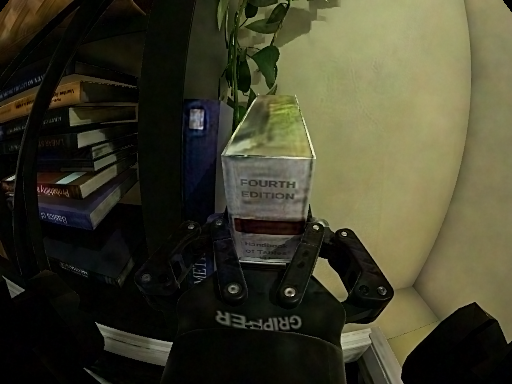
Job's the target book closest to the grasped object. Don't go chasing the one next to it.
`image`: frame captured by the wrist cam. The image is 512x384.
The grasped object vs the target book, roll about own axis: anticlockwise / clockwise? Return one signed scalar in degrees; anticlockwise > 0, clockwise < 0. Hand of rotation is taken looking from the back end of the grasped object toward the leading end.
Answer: +15.5
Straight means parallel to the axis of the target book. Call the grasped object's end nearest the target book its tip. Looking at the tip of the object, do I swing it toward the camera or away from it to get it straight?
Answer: Toward
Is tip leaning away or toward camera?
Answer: away
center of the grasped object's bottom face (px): [251, 206]
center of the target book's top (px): [223, 205]
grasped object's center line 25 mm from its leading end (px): [271, 207]
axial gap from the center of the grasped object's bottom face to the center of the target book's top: 35.6 mm
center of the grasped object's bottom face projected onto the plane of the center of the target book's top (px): [221, 204]
